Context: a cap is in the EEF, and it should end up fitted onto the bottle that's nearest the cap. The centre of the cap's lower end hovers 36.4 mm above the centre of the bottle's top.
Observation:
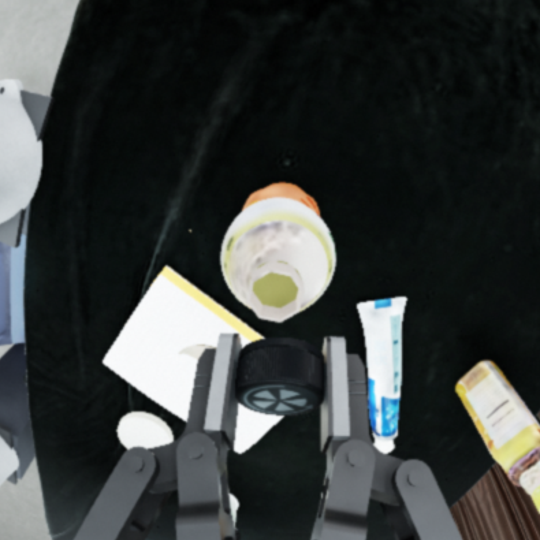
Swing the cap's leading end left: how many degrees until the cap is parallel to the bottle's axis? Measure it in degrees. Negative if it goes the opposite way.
0.4
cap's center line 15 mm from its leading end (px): (279, 398)
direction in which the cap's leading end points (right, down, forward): [0.05, -0.87, 0.49]
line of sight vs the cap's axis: 60.7°
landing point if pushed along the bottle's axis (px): (282, 316)
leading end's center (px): (281, 360)
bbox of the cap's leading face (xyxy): [238, 336, 324, 379]
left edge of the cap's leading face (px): (238, 358)
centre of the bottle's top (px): (275, 296)
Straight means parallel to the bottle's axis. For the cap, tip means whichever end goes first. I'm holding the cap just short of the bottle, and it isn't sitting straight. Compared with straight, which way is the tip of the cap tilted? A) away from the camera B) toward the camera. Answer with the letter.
B
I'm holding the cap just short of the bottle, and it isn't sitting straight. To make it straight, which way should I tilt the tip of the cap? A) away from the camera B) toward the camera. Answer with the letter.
A
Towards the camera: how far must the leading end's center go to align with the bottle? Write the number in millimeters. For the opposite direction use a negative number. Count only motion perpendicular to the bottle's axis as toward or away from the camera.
9.6
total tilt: 27.9°
